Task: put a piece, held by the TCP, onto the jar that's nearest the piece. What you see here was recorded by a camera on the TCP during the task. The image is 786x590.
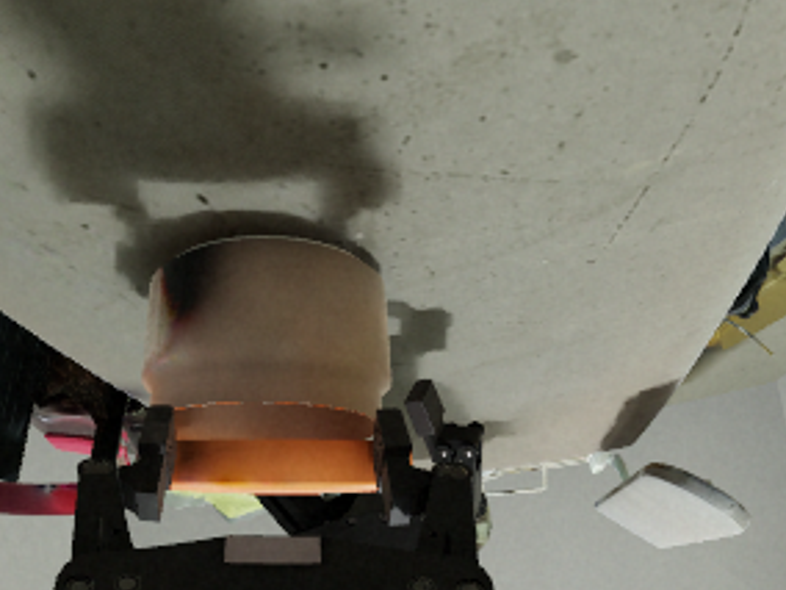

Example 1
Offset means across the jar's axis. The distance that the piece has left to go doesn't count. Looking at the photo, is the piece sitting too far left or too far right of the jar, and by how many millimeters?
Too far right, 4.0 mm
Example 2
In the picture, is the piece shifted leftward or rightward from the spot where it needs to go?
It's shifted rightward.
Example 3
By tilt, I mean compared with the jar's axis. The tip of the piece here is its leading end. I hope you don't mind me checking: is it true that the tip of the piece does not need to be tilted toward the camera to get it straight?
Yes
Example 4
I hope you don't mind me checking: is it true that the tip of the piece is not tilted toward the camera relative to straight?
No
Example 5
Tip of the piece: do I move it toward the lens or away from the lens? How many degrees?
Away from the lens, 7°
